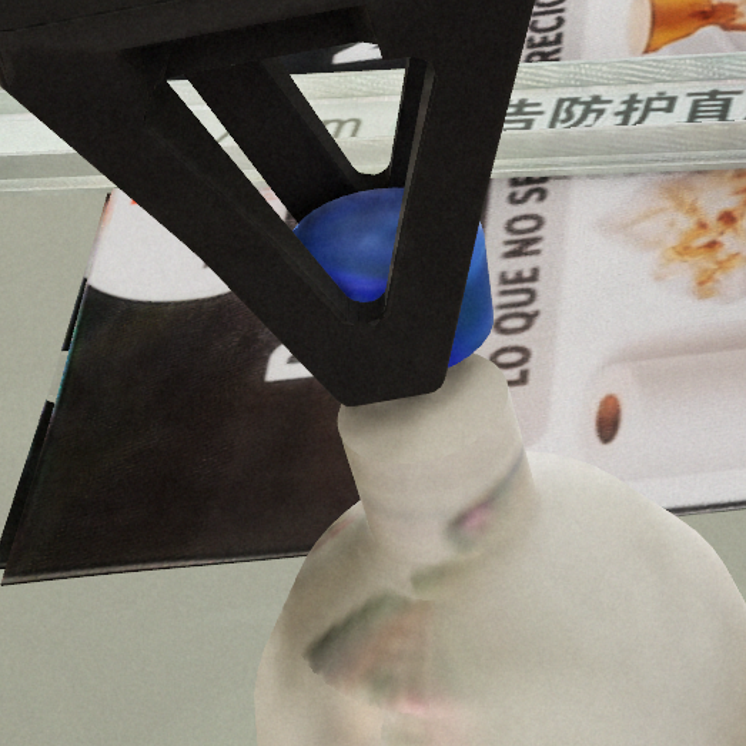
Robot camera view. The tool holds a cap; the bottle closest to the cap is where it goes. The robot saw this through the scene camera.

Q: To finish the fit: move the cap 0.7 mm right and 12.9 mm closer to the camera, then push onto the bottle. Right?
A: Not yet. Swing the cap's back end 7 deg left and 4 deg closer to the camera, pivoting on its lower end. Then make that move, and guide it straight on.

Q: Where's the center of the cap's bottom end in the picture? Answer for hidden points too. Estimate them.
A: (393, 326)

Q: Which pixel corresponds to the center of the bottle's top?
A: (422, 405)

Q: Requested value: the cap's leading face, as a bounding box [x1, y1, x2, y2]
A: [293, 273, 493, 382]

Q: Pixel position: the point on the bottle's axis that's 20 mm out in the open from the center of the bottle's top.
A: (389, 292)

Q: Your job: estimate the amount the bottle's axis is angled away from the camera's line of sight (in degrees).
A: 52 deg

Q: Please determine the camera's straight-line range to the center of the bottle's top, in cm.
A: 40.6 cm

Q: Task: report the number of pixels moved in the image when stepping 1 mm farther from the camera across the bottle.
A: 4.5

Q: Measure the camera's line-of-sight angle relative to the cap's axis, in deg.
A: 58 deg

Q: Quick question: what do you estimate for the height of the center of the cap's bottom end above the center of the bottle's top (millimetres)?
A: 4.8 mm

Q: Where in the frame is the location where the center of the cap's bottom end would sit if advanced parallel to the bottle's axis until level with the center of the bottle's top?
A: (401, 352)
